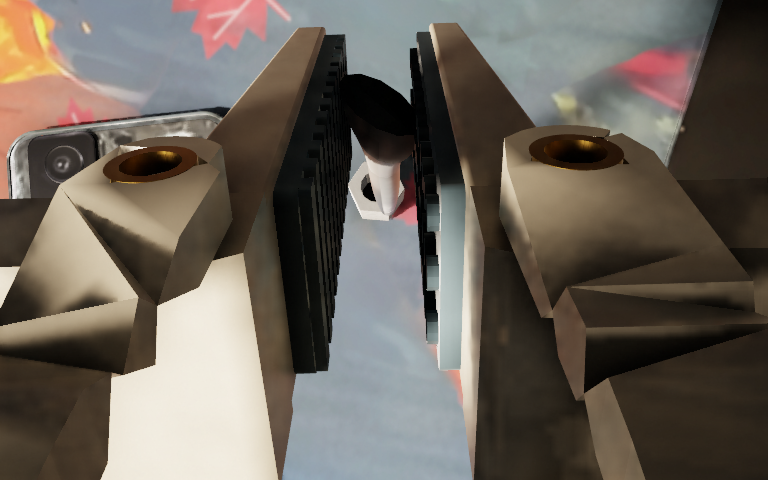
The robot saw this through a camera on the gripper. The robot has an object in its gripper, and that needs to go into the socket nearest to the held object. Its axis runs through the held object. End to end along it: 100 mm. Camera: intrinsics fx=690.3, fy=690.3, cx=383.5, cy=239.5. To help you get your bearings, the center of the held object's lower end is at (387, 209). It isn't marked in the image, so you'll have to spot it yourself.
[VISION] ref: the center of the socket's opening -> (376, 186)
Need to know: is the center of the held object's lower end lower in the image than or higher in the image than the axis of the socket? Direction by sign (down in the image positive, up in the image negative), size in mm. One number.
9
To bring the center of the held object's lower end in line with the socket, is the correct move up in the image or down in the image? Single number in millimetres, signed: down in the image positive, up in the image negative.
-9
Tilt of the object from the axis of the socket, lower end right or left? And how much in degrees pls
0°
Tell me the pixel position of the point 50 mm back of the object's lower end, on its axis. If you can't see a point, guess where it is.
(384, 175)
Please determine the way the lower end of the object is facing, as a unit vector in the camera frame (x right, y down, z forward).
[0.02, 0.09, 1.00]
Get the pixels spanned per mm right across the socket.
3.4
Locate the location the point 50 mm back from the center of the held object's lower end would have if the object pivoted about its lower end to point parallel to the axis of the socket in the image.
(386, 174)
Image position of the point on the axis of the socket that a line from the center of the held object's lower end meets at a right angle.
(374, 175)
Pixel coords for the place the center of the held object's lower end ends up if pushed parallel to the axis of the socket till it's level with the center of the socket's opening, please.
(387, 217)
